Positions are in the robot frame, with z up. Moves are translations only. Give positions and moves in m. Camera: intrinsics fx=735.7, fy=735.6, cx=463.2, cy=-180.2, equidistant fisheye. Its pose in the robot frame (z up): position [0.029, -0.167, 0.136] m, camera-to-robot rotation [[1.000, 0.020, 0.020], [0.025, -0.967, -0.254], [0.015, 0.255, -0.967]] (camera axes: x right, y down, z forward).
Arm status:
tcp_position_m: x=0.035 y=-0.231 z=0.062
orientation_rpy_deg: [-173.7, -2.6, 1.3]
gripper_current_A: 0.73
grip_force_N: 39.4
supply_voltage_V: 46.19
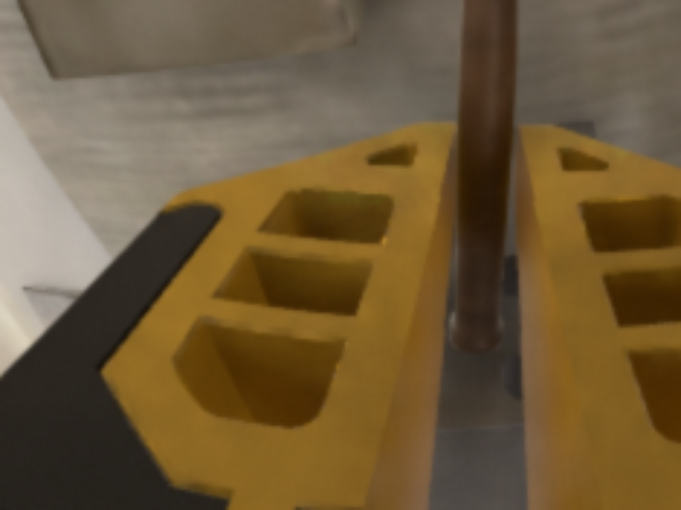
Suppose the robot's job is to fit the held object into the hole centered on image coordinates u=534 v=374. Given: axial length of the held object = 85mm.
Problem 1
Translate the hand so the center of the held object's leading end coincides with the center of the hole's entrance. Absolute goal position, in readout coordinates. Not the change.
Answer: x=0.044 y=-0.236 z=0.067
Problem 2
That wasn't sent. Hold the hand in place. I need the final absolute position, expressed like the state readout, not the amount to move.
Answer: x=0.035 y=-0.231 z=0.062
